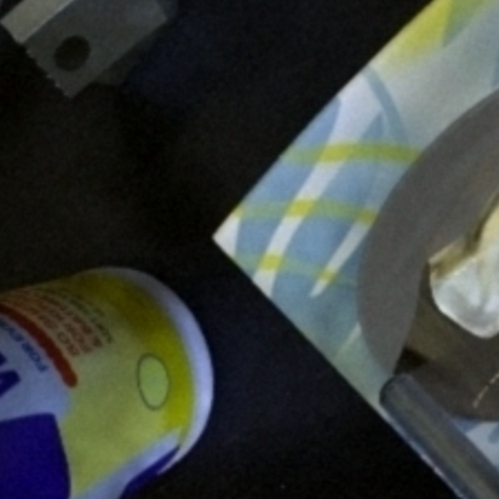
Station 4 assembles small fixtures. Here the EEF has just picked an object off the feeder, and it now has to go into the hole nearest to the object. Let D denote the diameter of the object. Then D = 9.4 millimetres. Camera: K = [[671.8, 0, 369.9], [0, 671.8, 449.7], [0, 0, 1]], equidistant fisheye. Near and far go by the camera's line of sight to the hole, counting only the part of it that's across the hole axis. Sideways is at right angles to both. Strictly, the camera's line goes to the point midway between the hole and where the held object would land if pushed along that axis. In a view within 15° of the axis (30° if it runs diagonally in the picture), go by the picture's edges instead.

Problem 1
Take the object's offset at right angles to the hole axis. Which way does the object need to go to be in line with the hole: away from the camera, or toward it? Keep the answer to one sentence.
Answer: It needs to go away from the camera.
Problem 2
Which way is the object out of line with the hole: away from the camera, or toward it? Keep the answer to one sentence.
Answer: It is out of line toward the camera.
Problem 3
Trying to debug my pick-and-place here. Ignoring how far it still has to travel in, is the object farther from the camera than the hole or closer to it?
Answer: Closer
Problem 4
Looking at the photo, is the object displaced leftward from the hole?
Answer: Yes
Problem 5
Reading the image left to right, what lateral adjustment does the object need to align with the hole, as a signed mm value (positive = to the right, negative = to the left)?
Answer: +2.4 mm
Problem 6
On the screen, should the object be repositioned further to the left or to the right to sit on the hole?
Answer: It should be repositioned further to the right.
